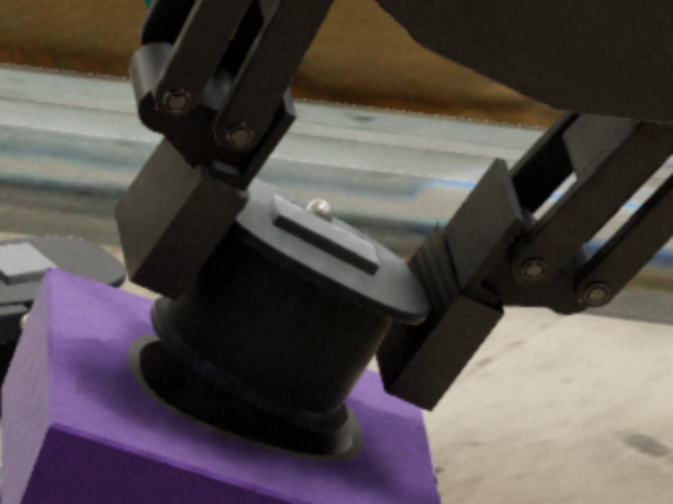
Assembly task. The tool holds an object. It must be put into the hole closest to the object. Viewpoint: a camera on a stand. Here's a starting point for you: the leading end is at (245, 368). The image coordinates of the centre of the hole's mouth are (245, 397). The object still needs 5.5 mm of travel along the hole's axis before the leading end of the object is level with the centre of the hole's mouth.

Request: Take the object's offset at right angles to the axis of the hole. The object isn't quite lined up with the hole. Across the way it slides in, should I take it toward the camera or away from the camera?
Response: away
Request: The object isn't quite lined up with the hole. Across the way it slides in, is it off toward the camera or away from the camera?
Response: toward
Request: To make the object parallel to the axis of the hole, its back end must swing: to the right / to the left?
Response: left
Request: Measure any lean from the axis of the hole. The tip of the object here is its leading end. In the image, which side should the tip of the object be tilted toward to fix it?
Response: Right
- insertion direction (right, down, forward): [-0.36, 0.88, 0.30]
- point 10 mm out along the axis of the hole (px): (269, 335)
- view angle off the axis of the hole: 71°
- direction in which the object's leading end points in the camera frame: [-0.50, 0.84, 0.22]
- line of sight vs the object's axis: 75°
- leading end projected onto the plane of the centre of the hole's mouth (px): (232, 403)
